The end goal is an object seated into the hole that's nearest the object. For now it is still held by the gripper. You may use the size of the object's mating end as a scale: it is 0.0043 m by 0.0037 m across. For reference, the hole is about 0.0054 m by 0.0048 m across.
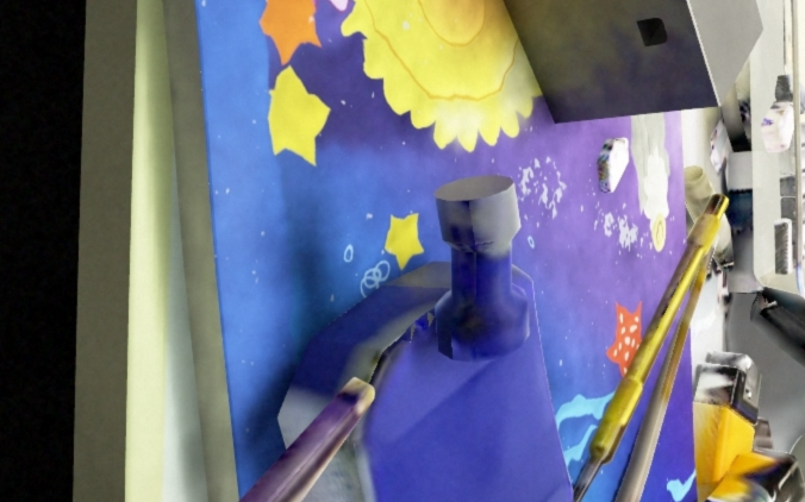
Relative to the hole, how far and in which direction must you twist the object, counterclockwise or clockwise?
Twist it 16° counterclockwise.

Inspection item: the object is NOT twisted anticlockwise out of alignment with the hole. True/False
True

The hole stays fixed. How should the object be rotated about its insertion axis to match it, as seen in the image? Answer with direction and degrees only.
counterclockwise 16 degrees

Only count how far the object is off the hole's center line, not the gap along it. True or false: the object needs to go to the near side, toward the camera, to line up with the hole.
True

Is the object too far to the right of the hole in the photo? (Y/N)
N

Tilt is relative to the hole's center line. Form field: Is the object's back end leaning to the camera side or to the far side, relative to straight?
The back end leans 3° to the far side.

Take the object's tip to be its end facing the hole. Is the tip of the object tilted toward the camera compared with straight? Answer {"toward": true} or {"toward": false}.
{"toward": true}

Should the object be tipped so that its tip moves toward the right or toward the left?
Its tip should move toward the left.
